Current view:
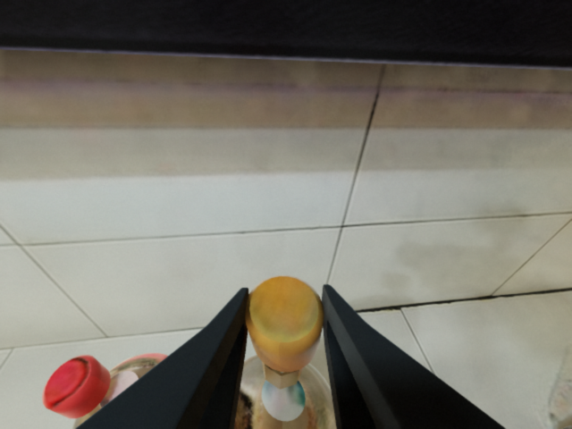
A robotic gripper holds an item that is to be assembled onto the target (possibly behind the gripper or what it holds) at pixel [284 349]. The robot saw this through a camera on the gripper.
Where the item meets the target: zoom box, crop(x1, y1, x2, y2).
crop(200, 249, 380, 429)
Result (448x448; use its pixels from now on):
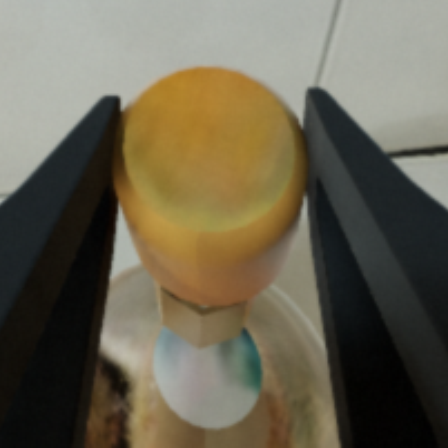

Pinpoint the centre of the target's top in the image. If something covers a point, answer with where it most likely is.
[209, 249]

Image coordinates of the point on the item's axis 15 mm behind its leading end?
[215, 176]

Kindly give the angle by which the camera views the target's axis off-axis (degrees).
21°

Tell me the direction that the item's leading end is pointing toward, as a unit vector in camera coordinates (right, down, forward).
[-0.03, 0.72, 0.69]

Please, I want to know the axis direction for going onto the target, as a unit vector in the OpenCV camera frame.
[-0.04, 0.76, 0.65]

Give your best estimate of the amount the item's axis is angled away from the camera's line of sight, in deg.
21°

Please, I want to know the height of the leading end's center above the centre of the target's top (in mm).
36.6 mm

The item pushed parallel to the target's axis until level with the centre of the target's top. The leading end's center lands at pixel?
[206, 277]

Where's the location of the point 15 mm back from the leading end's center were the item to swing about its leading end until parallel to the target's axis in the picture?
[216, 172]

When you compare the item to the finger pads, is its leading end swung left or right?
Left

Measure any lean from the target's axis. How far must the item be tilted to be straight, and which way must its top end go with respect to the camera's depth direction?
3 degrees, top end away from the camera

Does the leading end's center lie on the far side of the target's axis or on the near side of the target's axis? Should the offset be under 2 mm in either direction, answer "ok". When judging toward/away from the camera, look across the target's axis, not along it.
Near side

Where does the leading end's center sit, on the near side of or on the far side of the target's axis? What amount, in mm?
Near side, 6.3 mm
